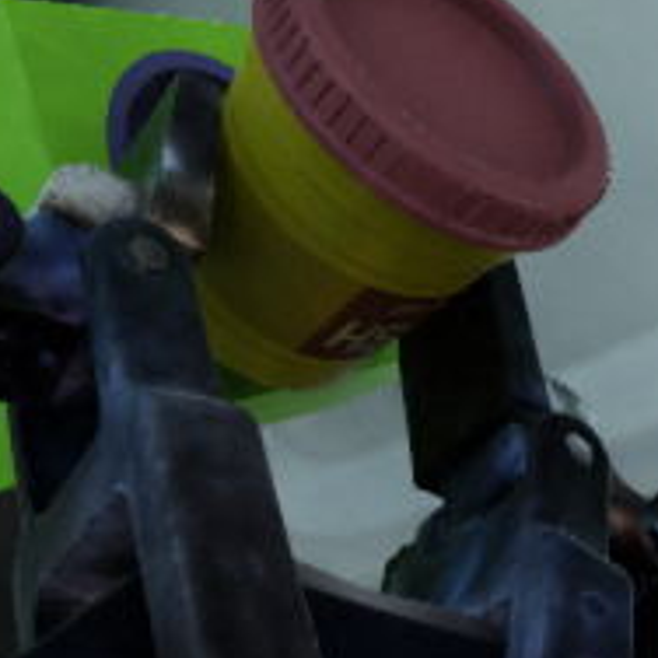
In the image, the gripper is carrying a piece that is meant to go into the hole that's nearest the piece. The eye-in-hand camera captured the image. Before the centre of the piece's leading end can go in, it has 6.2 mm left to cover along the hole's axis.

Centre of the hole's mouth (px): (228, 180)
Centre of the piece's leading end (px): (261, 289)
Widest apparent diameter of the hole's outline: 259 px
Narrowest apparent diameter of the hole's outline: 160 px
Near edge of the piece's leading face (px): (191, 340)
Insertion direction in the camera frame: [-0.72, 0.47, 0.51]
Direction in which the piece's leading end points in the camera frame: [-0.55, 0.67, 0.51]
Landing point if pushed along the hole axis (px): (234, 304)
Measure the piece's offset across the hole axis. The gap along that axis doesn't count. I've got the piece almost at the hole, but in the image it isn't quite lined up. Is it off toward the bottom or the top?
bottom
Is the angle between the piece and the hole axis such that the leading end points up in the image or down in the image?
Down
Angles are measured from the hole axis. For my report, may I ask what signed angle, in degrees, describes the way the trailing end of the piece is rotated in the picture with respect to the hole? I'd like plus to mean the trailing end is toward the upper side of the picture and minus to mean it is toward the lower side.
+15°
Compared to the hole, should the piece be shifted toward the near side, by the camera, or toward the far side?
Toward the far side, 15.3 mm.
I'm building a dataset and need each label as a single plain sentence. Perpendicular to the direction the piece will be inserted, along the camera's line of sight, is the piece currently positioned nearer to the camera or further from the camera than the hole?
It is positioned nearer to the camera.
